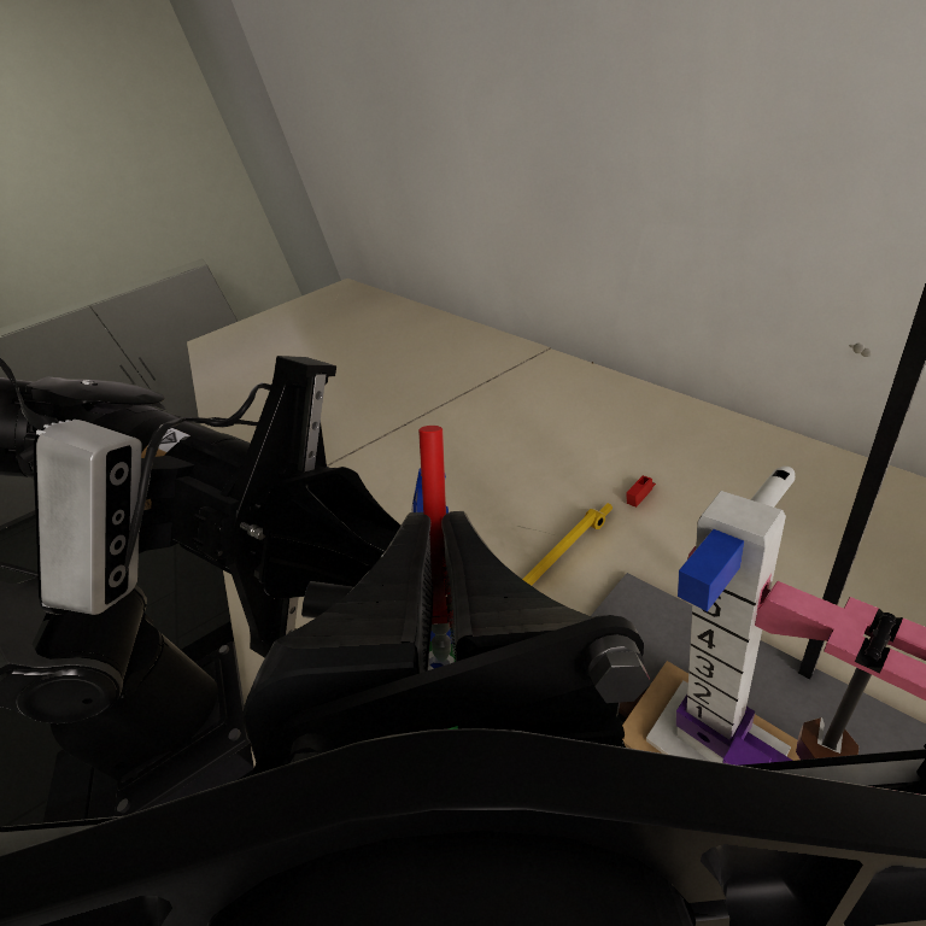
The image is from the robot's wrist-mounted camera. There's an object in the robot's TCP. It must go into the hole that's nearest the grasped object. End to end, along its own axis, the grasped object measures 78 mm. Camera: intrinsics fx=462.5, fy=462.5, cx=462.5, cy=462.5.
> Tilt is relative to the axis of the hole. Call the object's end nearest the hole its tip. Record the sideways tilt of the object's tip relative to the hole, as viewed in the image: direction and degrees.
Right, 13.3°
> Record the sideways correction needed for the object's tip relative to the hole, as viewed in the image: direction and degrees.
Left, 13.3°
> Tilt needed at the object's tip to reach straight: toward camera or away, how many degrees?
Toward, 4.1°
